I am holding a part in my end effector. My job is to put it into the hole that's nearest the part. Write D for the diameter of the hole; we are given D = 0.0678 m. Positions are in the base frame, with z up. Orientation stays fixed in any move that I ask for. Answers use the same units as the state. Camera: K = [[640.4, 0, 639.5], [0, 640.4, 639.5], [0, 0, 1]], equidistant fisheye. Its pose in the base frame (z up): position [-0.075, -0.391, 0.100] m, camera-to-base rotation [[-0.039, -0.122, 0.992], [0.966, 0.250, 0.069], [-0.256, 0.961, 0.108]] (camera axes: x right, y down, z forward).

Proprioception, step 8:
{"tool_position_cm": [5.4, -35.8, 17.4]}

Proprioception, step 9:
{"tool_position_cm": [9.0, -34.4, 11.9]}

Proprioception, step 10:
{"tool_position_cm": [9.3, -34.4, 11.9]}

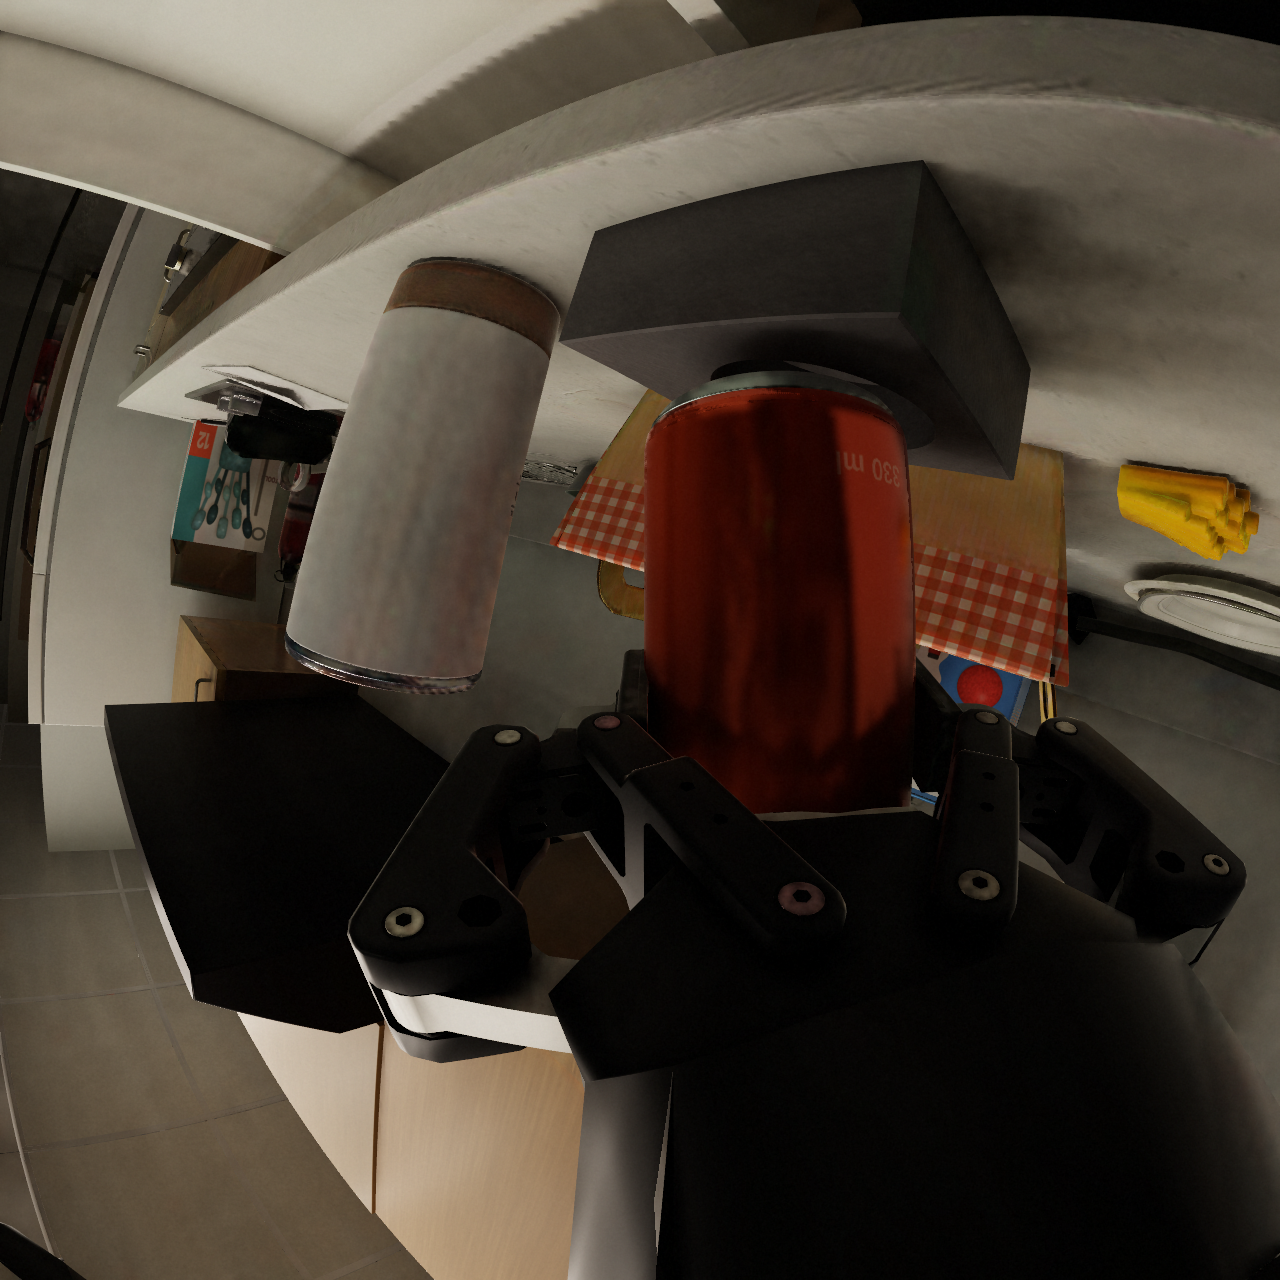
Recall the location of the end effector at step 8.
[5.4, -35.8, 17.4]
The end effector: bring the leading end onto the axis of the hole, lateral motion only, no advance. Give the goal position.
[11.3, -32.6, 11.9]
